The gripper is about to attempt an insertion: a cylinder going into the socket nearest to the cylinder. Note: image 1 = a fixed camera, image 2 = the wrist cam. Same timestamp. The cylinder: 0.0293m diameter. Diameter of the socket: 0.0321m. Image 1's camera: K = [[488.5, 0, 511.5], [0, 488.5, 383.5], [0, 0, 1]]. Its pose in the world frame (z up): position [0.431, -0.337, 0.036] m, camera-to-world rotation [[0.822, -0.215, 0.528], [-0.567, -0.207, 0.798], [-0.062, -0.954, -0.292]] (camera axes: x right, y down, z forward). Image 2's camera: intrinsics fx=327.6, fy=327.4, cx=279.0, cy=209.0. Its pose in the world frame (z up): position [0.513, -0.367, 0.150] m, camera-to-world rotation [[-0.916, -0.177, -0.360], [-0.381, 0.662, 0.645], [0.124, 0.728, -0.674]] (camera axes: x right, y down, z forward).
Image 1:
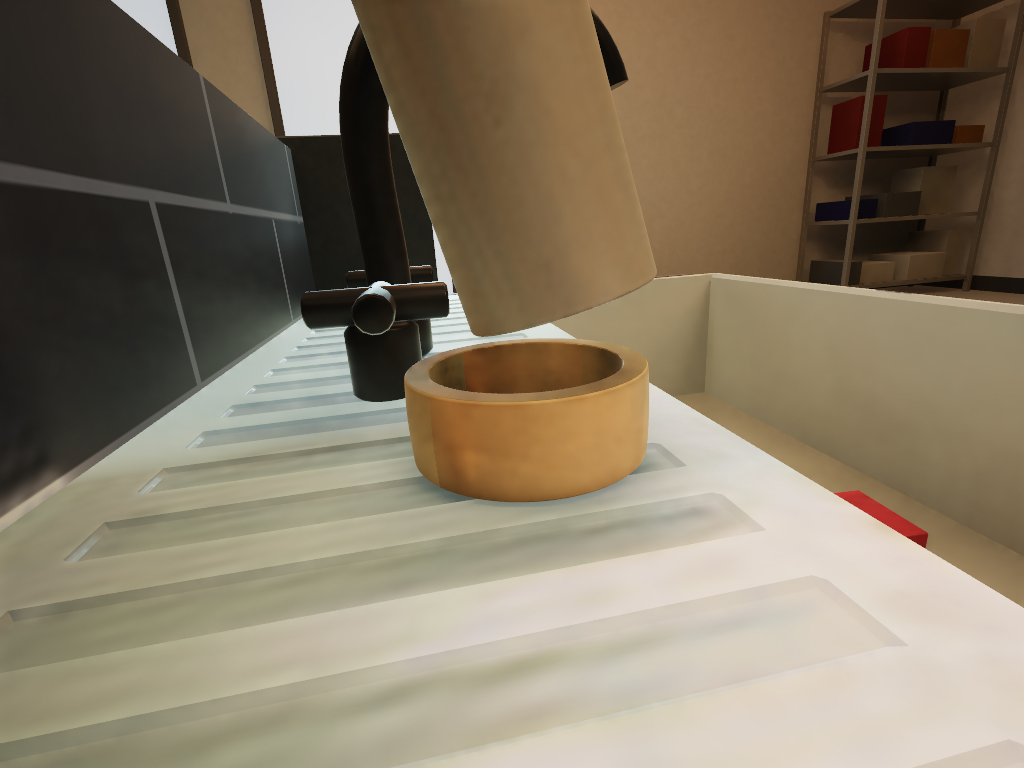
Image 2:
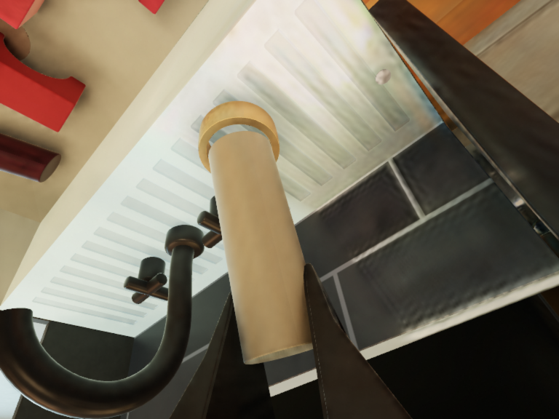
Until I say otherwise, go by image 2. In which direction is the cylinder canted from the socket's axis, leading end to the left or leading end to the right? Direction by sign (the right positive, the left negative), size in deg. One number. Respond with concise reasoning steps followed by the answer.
Leading end at (240, 152)
50 mm back along its center line: (262, 250)
If it were straight, that would be at (246, 237)
The difference has a component of 16.3 px to the right
At about 2.66 px/mm, that's 16.3 / 2.66 = 6.1 mm
Its tail end leans asin(6.1 / 50) = 7° that way, so its leading end points to the left
Answer: -7

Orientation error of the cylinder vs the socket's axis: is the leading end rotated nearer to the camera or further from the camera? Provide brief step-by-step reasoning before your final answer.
Leading end at (240, 152)
50 mm back along its center line: (262, 250)
If it were straight, that would be at (246, 237)
The difference has a component of 18.6 px further from the camera
At about 1.6 px/mm, that's 18.6 / 1.6 = 11.6 mm
Its tail end leans asin(11.6 / 50) = 13° that way, so its leading end points nearer to the camera
Answer: nearer

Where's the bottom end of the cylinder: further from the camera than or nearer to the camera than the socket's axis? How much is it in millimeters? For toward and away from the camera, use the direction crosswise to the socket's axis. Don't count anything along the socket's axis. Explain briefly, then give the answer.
Image 2: leading end at (240, 152), socket at (239, 152)
Image 1: leading end at (562, 304), socket at (524, 362)
Let g be the gap along the axis, d the offset away from image 2's camera, and s the offset to the right in image 2
s ≈ 0.2 mm
In image 2 it looks 0.0 mm out along the axis: 0.6 g + 0.8 d = 0.0
In image 1 it looks 8.7 mm out along the axis: 0.97 g + 0.14 d - 0.21 s = 8.7
Solving: g = 10.1 mm, d = -7.6 mm
Answer: 7.6 mm nearer
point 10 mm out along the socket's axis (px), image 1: (521, 303)
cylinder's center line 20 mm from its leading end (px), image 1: (521, 172)
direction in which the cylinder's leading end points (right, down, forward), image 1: [0.32, 0.91, 0.25]
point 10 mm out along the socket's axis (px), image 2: (240, 165)
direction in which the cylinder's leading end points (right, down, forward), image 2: [-0.23, -0.85, 0.47]
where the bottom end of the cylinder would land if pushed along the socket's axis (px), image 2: (239, 139)
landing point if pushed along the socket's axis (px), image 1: (564, 367)

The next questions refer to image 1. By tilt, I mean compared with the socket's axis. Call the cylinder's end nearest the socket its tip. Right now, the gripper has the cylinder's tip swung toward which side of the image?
Right

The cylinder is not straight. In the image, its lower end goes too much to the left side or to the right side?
right
